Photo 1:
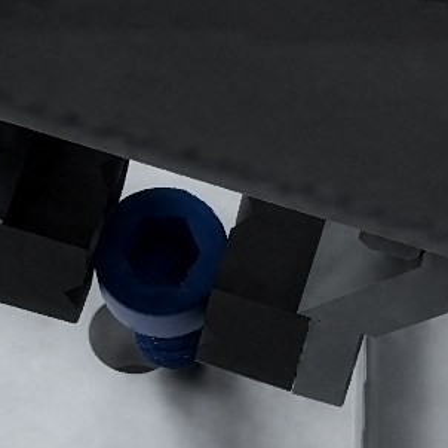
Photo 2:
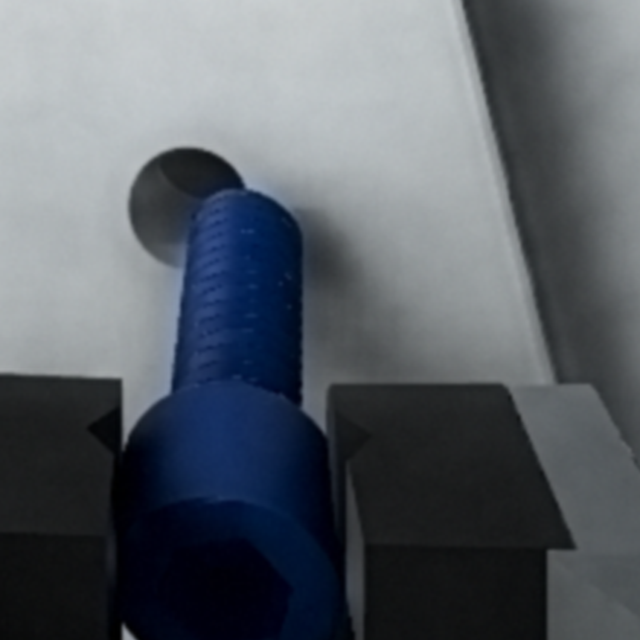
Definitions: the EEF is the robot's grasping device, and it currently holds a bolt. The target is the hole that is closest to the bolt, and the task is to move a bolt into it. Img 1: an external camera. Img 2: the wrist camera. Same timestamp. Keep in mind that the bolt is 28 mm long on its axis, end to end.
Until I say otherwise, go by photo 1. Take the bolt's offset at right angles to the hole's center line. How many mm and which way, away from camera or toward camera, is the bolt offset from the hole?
1.4 mm toward the camera.

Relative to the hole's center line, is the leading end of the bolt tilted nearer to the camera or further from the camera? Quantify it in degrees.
16° further

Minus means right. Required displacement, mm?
4.0 mm
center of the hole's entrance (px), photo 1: [135, 333]
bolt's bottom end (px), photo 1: [175, 330]
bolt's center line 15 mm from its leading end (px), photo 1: [168, 289]
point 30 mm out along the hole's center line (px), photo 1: [135, 169]
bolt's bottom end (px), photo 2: [245, 234]
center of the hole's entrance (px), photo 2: [190, 210]
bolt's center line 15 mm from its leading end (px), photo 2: [235, 397]
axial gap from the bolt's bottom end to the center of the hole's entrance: 3.0 mm
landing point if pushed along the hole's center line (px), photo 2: [248, 217]
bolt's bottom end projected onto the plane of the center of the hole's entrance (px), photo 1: [175, 345]
